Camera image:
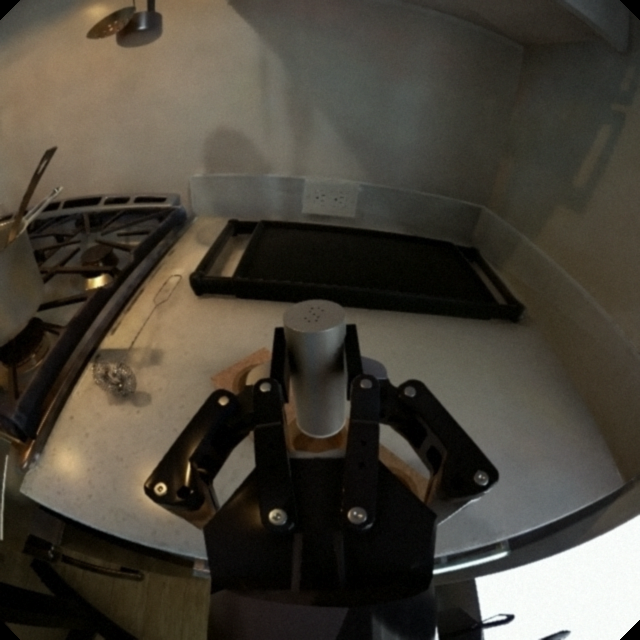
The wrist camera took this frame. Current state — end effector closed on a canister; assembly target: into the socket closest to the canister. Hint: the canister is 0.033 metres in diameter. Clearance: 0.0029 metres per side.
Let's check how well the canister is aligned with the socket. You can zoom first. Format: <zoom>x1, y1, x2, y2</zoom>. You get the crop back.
<zoom>180, 320, 450, 590</zoom>
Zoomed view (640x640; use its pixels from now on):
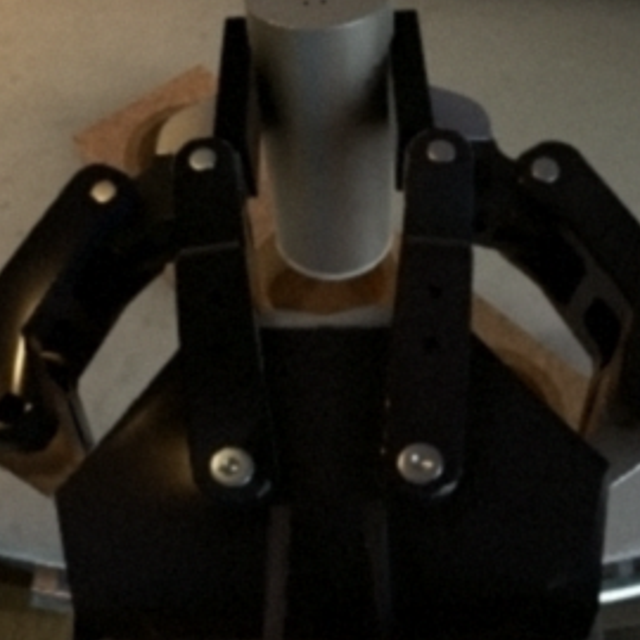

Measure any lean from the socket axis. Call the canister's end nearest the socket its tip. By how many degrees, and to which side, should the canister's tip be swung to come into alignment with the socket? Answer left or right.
9 degrees, left

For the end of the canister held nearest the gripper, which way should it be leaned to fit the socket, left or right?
right

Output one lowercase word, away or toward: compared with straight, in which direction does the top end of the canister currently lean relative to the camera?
away

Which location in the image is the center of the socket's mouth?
(325, 279)

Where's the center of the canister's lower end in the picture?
(334, 233)

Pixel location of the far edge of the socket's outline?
(334, 230)

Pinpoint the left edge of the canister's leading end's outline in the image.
(276, 228)

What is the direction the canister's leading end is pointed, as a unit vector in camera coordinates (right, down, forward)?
[0.05, 0.85, 0.52]

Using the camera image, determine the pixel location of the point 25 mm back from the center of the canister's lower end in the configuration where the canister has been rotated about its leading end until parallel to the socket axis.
(343, 182)

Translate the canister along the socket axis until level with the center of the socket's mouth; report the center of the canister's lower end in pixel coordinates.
(324, 285)
